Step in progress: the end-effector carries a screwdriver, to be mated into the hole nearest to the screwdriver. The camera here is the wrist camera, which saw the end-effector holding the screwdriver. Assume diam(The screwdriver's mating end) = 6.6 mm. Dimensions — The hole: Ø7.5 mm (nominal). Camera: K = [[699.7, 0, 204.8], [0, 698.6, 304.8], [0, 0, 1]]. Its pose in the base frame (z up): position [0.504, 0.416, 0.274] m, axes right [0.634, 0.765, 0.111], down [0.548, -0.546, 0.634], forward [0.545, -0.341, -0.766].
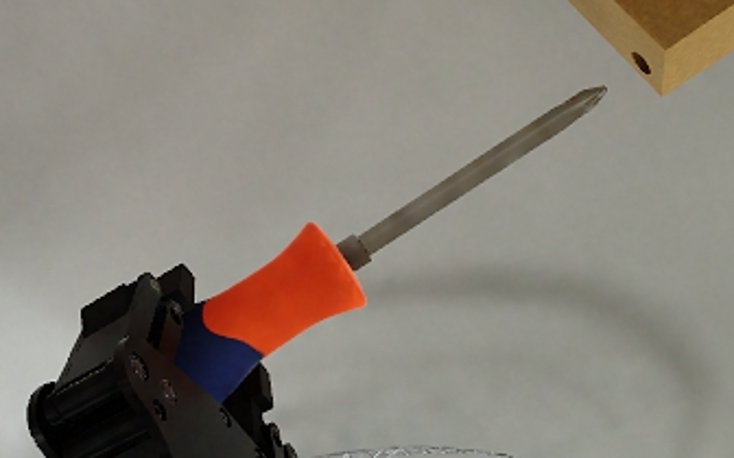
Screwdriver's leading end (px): (605, 88)
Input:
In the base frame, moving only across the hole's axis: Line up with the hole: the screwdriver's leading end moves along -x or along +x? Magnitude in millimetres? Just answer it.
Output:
+x, 0.3 mm
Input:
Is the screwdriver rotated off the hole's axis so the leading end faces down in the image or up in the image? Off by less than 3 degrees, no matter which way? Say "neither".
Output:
neither
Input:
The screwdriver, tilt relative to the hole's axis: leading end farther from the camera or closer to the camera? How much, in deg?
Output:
Farther, 9 degrees
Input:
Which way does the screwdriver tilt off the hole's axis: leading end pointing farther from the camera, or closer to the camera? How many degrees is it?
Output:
Farther, 9 degrees
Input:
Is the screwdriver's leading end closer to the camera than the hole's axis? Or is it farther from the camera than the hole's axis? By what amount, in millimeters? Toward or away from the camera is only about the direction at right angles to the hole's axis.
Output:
Closer, 0.6 mm
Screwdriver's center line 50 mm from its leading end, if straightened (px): (440, 199)
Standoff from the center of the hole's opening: 10.0 mm
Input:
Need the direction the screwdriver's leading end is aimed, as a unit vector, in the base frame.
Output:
[0.11, 0.99, -0.11]
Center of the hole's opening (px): (641, 63)
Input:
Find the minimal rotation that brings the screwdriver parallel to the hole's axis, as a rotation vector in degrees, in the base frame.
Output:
[6, 0, 6]
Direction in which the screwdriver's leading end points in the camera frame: [0.81, -0.55, -0.19]
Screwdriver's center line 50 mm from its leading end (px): (440, 196)
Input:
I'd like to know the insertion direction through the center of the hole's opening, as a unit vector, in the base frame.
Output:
[0.00, 1.00, 0.00]
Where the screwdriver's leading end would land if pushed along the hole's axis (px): (642, 63)
